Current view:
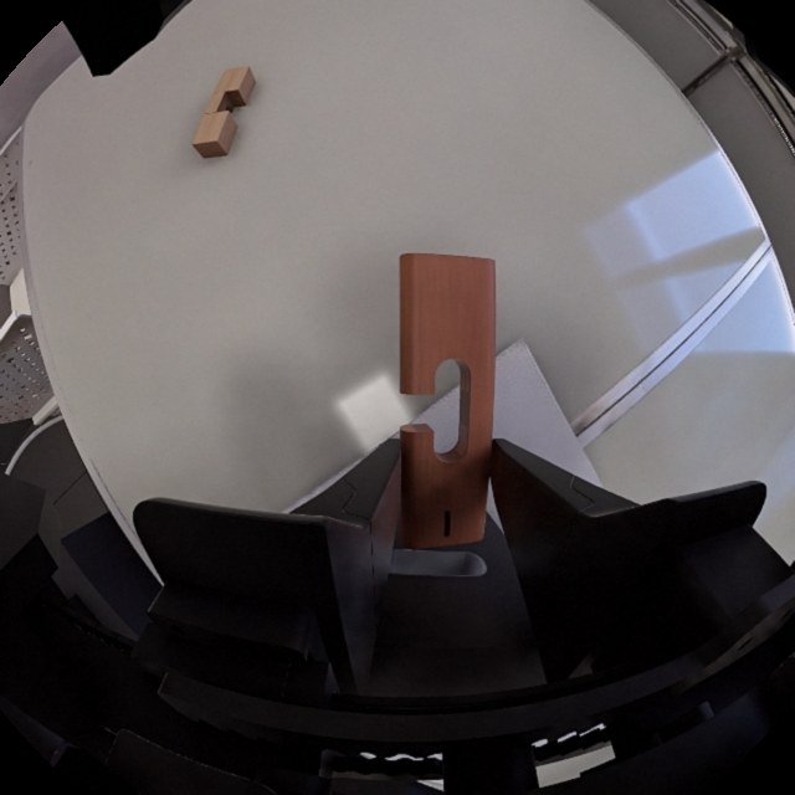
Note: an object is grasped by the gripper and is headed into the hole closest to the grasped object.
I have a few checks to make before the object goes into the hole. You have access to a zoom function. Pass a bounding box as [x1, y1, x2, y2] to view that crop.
[230, 200, 690, 660]
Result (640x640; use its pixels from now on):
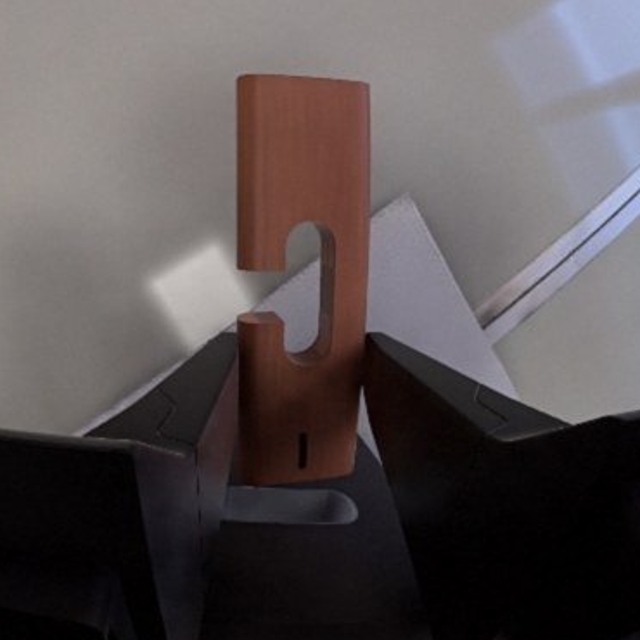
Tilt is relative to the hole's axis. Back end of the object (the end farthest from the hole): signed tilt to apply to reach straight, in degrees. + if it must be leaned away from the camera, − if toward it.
6°
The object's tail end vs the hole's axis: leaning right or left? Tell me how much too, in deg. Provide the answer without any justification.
Left, 5°
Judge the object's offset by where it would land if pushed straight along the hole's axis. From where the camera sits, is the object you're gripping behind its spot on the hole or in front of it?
Behind
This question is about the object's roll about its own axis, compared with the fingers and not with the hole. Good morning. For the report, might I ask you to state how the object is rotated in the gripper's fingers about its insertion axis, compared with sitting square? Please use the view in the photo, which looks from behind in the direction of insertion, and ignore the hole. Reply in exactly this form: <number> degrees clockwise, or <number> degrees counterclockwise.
9 degrees counterclockwise
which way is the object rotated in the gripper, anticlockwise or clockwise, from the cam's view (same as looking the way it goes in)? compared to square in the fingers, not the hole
anticlockwise
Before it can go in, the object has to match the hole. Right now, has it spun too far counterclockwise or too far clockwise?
counterclockwise
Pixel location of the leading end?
[295, 471]
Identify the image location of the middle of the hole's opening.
[281, 504]
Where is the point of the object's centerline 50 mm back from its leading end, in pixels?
[304, 265]
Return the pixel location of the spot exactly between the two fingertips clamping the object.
[292, 354]
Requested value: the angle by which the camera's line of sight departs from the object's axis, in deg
58°
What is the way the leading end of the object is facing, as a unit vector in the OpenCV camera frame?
[0.00, 0.99, 0.16]
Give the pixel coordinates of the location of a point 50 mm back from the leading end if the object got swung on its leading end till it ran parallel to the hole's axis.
[325, 265]
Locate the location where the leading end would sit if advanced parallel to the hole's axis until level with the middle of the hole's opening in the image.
[290, 500]
